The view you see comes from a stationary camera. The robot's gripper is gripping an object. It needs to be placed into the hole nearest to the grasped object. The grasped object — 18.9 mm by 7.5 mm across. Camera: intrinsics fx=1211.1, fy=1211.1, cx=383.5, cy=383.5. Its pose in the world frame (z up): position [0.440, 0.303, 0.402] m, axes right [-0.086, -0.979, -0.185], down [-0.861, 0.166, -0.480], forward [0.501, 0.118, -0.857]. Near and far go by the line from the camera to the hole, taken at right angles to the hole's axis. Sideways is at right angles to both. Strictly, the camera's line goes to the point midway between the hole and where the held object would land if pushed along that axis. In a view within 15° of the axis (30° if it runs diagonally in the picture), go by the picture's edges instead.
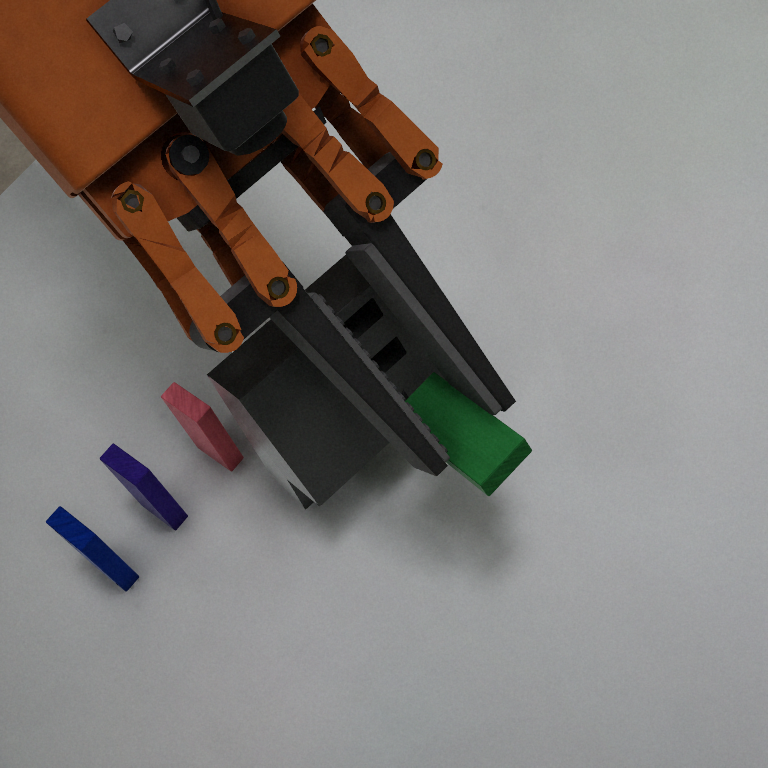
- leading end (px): [416, 398]
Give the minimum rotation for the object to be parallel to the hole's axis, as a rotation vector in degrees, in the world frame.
[-7, 9, 1]
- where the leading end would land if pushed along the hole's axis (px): [372, 371]
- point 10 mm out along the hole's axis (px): [396, 373]
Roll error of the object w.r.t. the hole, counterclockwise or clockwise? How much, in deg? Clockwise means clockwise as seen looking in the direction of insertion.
counterclockwise, 6°
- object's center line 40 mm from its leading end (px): [501, 463]
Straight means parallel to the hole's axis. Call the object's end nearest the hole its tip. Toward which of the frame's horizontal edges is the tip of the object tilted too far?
Toward the top edge
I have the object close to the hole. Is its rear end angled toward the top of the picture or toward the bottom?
Bottom
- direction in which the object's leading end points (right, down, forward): [-0.60, -0.47, 0.65]
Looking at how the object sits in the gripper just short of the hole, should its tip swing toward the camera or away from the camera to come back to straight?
Its tip should swing 10° away from the camera.
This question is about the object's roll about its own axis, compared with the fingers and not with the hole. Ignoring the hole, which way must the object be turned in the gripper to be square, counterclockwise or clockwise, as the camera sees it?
It must be turned clockwise in the gripper.
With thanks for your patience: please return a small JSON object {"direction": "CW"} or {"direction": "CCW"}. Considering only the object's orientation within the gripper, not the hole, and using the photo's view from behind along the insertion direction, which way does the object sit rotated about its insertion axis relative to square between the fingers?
{"direction": "CCW"}
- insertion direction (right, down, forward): [-0.53, -0.33, 0.78]
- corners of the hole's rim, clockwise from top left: [353, 374], [396, 335], [407, 353], [364, 391]
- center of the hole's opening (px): [380, 363]
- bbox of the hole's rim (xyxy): [353, 335, 407, 391]
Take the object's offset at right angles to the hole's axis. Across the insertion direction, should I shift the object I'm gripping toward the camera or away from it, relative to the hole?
I should shift it away from the camera.
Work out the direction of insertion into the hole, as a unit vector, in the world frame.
[0.72, 0.56, -0.41]
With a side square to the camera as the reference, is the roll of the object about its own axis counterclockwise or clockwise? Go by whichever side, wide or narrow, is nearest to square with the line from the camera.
clockwise
